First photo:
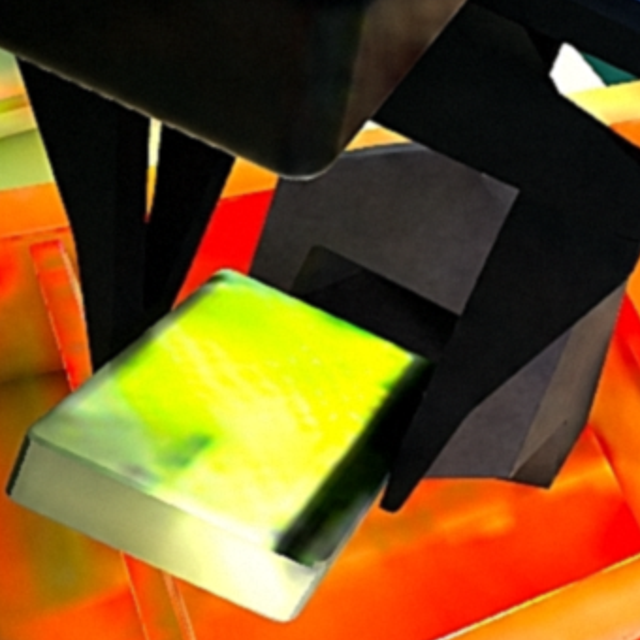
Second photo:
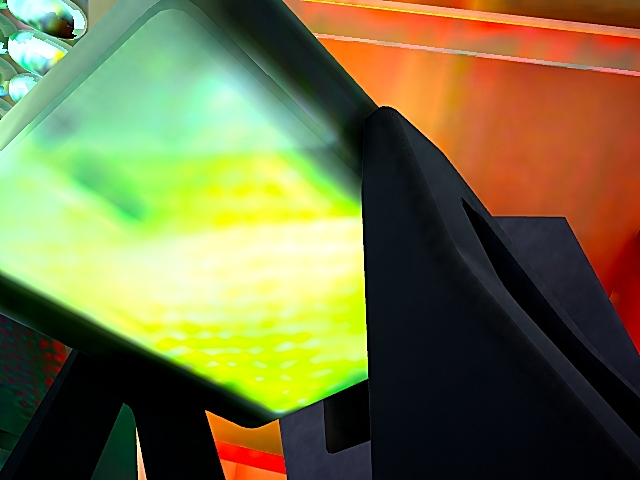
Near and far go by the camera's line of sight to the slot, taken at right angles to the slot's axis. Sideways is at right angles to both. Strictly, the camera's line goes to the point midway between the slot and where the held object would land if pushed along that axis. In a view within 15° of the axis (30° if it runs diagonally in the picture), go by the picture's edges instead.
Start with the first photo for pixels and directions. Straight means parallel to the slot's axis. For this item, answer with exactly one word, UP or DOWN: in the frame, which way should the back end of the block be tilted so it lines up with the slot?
UP
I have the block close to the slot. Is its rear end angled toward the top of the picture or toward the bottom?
Bottom
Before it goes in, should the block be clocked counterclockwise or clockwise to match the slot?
counterclockwise
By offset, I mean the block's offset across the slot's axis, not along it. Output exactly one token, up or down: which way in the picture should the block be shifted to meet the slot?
down
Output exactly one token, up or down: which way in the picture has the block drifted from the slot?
up
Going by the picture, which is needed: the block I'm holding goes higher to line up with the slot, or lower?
lower
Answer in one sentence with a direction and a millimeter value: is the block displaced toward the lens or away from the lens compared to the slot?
It is displaced 2.7 mm toward the lens.
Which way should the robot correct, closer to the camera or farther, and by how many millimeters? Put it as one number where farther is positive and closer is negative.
+2.7 mm
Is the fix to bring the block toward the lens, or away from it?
Away from the lens, 2.7 mm.
